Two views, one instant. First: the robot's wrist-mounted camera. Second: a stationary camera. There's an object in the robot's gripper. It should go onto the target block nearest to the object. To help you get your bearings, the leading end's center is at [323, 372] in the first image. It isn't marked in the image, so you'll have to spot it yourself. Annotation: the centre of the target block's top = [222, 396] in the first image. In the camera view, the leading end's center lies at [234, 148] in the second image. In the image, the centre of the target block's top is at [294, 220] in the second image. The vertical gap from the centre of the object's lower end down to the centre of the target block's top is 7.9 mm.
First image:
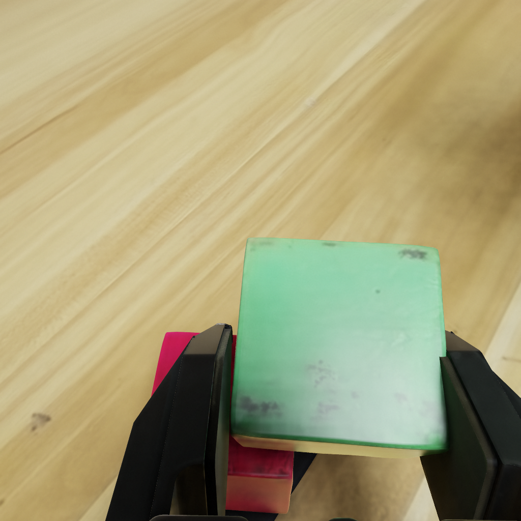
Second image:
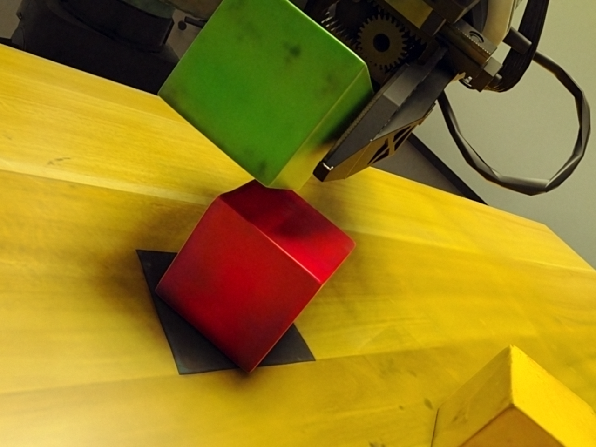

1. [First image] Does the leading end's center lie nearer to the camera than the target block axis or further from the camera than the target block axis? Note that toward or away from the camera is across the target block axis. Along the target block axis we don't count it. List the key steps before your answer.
The first image: leading end at [323, 372], target block at [222, 396]
The second image: leading end at [234, 148], target block at [294, 220]
Let g be the gap along the axis, d the offset away from the first image's camera, and s the offset to the right in the first image
s ≈ 26.4 mm
In the first image it looks 1.7 mm out along the axis: 0.4 g + 0.89 d - 0.21 s = 1.7
In the second image it looks 6.7 mm out along the axis: 0.91 g - 0.42 d + 0.06 s = 6.7
Solving: g = 7.8 mm, d = 4.6 mm
=> further
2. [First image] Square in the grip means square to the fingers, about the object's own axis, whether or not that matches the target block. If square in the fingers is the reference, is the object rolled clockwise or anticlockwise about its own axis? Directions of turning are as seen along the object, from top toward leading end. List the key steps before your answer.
Across its leading end, its midline runs from [248, 367] to [399, 377]
Square in the fingers, that would run from [248, 370] to [399, 373]
So it's rolled about 3° clockwise
=> clockwise
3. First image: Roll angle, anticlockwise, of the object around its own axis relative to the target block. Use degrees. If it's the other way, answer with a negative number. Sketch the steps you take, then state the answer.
Across its leading end, its midline runs from [248, 367] to [399, 377]
Matched to the target block, that would run from [248, 368] to [399, 376]
So it's rolled about 1° clockwise
=> -1
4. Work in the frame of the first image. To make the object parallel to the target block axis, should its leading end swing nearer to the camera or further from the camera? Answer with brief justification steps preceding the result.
Leading end at [323, 372]
30 mm back along its center line: [336, 343]
If it were straight, that would be at [337, 309]
The difference has a component of 32.1 px nearer to the camera
At about 4.11 px/mm, that's 32.1 / 4.11 = 7.8 mm
Its top leans asin(7.8 / 30) = 15° that way, so its leading end points further from the camera
=> nearer
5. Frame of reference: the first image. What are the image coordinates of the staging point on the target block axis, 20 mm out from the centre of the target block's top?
[217, 362]
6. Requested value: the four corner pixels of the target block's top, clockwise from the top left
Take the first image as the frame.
[163, 329], [296, 336], [293, 478], [134, 468]
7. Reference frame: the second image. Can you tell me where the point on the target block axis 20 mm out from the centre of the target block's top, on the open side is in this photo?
[331, 169]
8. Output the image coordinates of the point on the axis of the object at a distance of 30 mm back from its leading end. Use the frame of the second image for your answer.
[297, 65]
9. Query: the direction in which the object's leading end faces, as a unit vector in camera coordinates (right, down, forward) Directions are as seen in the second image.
[-0.62, 0.76, 0.17]
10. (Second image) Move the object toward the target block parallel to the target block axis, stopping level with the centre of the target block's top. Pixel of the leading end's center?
[221, 169]
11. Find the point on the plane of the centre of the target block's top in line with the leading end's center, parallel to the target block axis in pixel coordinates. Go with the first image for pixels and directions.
[320, 385]
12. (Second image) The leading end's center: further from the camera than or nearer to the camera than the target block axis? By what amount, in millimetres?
further, 1.4 mm
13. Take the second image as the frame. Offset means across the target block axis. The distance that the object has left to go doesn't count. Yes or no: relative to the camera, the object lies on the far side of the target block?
Yes
